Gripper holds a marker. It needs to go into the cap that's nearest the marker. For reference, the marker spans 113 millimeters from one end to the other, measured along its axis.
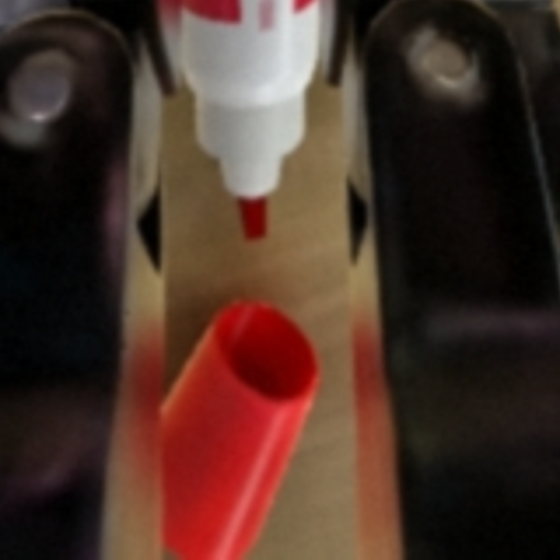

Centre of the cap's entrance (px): (266, 350)
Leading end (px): (254, 232)
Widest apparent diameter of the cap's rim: 111 px
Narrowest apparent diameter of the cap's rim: 77 px
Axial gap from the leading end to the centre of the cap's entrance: 19 mm
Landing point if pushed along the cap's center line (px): (194, 359)
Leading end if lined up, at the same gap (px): (324, 229)
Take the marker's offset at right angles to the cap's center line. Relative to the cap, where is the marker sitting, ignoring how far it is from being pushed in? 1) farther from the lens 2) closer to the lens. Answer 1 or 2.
2
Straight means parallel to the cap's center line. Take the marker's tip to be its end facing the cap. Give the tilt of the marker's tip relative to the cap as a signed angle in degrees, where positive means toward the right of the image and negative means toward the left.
+23°
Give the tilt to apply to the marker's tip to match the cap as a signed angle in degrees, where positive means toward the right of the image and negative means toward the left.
-23°
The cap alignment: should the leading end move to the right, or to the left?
Right
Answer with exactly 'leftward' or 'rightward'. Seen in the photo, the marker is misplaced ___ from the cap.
leftward
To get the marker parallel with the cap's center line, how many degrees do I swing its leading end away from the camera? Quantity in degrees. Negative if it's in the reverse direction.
-7
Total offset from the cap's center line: 11 mm
